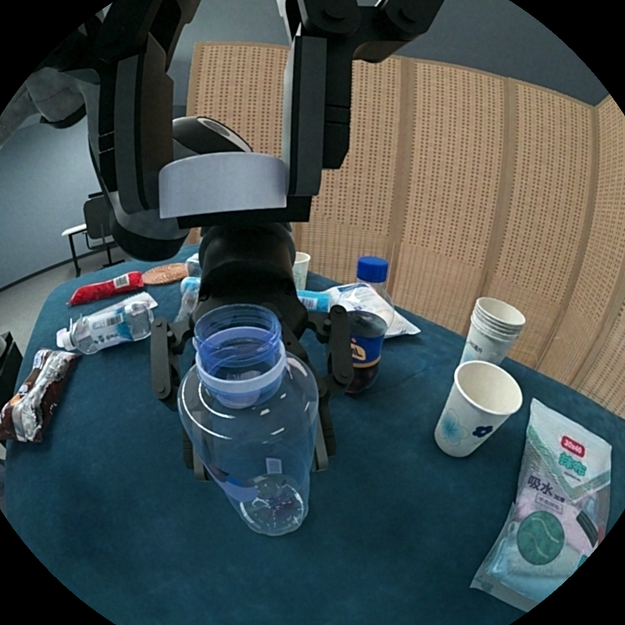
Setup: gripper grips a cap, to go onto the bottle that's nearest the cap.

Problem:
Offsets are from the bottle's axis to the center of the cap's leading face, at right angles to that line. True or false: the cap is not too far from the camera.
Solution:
True

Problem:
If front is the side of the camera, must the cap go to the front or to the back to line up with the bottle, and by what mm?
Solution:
To the back, 5 mm.

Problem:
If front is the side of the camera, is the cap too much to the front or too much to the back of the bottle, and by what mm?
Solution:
Too much to the front, 5 mm.

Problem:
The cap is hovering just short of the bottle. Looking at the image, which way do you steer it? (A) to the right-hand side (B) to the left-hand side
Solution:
A

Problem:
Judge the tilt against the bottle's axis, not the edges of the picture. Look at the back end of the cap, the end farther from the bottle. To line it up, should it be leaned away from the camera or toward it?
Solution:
Toward it
